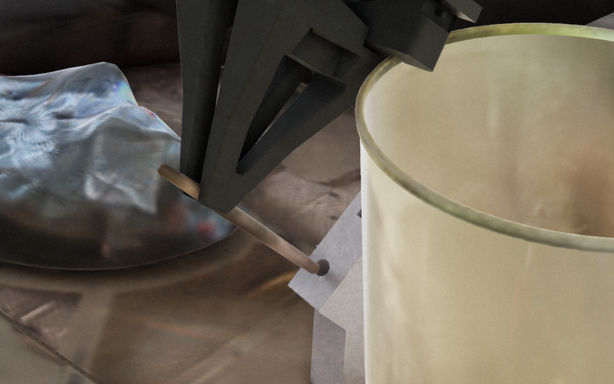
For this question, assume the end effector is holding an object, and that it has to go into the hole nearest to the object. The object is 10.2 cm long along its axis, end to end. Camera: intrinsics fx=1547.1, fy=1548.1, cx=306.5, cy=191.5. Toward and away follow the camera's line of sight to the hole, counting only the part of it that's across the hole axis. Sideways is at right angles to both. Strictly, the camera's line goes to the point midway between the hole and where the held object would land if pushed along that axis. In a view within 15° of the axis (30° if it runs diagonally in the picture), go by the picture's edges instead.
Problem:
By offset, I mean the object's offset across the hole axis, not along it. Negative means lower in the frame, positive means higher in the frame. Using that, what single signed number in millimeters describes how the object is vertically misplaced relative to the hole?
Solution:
-2 mm
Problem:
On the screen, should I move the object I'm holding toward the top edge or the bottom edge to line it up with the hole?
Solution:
top
